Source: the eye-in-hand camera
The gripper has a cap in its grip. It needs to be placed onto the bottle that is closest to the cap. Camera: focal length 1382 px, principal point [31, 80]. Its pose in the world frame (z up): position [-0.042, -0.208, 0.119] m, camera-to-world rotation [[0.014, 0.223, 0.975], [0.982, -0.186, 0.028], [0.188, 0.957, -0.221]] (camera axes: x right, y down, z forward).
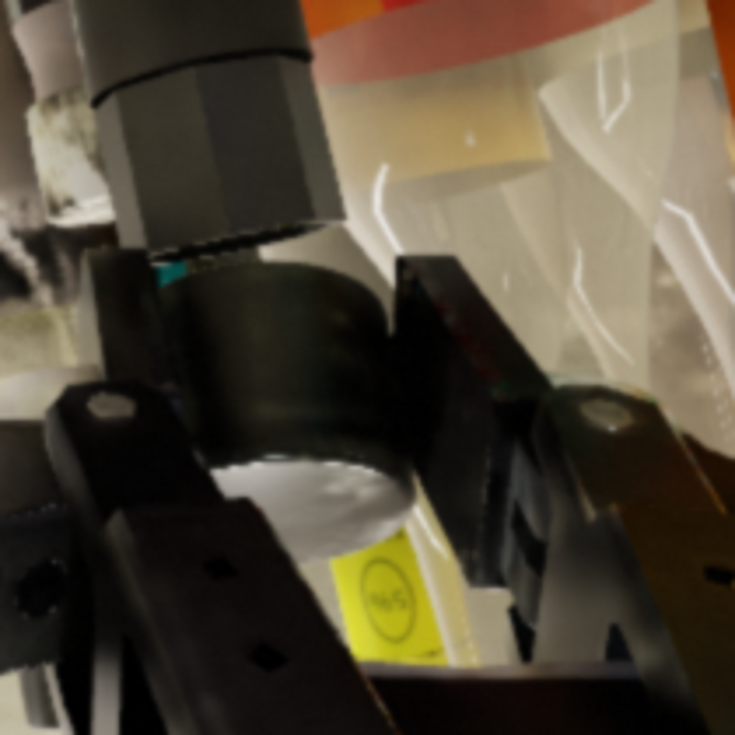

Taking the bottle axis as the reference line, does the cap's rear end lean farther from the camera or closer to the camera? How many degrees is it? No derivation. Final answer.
closer, 28°

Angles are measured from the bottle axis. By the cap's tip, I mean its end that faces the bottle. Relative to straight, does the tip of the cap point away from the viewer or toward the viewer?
away

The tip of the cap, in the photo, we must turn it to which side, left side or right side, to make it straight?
left

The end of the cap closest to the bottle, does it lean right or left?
It leans right.

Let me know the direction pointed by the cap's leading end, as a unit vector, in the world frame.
[0.45, 0.15, -0.88]

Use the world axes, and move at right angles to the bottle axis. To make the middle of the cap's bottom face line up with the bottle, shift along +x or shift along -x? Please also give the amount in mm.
Hard to tell from this view: probably between 7.0 mm -x and 5.0 mm +x. A closer look or another angle would help.

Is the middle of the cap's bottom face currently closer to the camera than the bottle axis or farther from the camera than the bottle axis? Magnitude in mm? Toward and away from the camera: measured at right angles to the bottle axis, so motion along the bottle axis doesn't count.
Hard to tell from this view: somewhere between 17.0 mm closer and 7.0 mm farther. I'd look again from closer, or from another side.

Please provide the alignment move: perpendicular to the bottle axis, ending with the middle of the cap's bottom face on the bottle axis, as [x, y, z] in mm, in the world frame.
[-2.4, -0.4, 0.0]

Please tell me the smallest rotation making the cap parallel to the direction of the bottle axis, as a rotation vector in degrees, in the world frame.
[-9, 27, 0]
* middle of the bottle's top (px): [234, 244]
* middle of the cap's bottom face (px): [253, 330]
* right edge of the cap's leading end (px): [390, 313]
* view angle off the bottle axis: 85°
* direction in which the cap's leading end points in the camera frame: [-0.01, -0.77, 0.64]
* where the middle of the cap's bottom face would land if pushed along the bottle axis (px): [234, 245]
